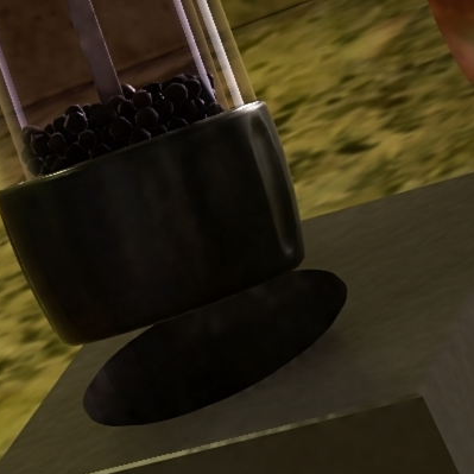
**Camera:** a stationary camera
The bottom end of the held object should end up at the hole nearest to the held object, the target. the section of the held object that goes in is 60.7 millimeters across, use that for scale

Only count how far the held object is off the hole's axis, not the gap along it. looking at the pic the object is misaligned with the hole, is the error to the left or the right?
to the left
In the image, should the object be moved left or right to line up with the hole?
Right
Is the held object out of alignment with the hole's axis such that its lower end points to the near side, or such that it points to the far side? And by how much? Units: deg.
Near side, 15.8 degrees
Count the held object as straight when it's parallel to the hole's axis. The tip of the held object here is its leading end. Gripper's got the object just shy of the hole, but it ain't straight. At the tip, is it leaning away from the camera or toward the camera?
Toward
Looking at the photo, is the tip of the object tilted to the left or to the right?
To the left.
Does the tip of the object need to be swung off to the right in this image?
Yes.
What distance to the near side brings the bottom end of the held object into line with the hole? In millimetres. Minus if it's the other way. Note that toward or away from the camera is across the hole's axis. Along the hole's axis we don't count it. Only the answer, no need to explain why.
-3.1
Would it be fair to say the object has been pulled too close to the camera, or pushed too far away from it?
pulled
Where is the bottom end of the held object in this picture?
(185, 306)
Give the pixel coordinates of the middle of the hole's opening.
(214, 346)
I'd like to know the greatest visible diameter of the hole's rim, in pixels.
290 px
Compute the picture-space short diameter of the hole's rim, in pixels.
100 px
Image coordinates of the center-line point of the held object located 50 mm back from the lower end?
(106, 81)
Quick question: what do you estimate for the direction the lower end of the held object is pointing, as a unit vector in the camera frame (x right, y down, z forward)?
[0.33, 0.94, 0.07]
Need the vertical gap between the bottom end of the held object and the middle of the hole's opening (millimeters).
12.0 mm
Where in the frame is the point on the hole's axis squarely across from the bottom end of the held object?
(190, 298)
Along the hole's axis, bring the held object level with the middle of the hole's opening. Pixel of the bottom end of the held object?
(209, 354)
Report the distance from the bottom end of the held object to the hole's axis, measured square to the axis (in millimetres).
3.6 mm
